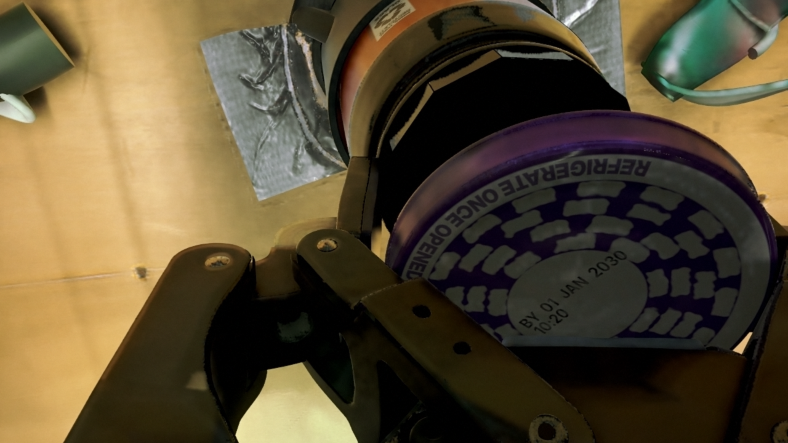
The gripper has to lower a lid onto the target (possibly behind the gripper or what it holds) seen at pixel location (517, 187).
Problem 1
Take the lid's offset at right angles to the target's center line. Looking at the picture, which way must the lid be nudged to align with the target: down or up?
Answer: Up
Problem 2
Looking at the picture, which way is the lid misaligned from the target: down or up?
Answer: Down
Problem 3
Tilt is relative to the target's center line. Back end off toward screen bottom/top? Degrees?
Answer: Toward screen bottom, 11.4°
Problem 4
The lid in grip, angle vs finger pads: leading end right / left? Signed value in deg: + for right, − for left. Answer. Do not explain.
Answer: 0.1
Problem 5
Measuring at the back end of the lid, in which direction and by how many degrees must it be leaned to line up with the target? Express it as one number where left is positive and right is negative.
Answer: -7.5°
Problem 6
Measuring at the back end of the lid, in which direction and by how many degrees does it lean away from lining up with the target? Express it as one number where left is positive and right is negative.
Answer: +7.5°
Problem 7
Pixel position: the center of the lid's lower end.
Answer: (567, 270)
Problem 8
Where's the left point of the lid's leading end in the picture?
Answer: (384, 265)
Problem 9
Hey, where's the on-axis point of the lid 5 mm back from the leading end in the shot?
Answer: (572, 289)
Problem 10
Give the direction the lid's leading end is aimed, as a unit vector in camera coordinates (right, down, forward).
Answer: [0.01, -0.62, 0.78]
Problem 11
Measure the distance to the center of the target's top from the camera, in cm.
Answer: 15.4 cm
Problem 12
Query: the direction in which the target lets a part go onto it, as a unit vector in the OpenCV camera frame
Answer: [-0.12, -0.45, 0.88]
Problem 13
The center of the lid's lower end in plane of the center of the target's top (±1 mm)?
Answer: No
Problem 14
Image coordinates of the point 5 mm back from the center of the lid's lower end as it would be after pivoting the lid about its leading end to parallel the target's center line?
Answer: (577, 284)
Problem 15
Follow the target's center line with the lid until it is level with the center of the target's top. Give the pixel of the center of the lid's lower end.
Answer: (516, 193)
